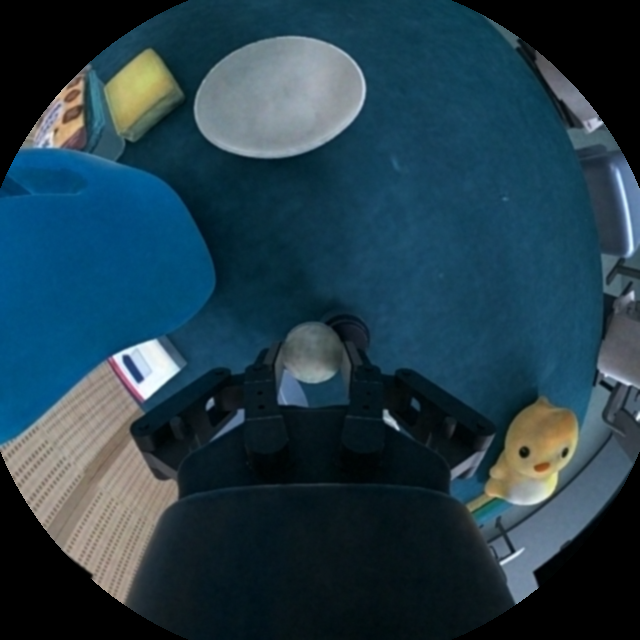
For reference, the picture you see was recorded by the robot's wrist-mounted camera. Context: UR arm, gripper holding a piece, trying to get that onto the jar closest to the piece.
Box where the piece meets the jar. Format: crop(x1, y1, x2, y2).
crop(230, 300, 400, 470)
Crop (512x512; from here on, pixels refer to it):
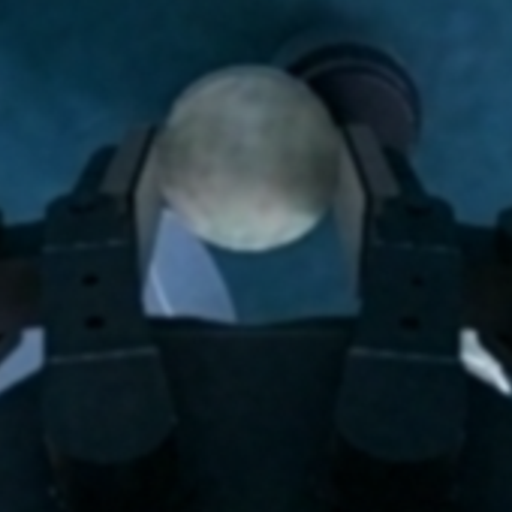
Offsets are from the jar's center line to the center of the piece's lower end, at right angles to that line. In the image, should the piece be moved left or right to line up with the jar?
Right
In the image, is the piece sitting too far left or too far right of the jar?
Left
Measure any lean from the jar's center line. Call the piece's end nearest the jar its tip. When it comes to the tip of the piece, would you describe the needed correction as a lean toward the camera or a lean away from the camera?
Toward
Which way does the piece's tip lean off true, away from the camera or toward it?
Away
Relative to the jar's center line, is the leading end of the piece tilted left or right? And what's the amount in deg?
left, 2°
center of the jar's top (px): (349, 137)
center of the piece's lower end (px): (249, 152)
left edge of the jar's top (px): (277, 147)
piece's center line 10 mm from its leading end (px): (249, 164)
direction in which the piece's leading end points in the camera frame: [-0.03, -0.15, 0.99]
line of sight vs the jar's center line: 24°
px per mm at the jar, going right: 4.2
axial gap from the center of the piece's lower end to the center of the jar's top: 8.0 mm
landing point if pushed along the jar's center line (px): (249, 138)
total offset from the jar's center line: 23.8 mm
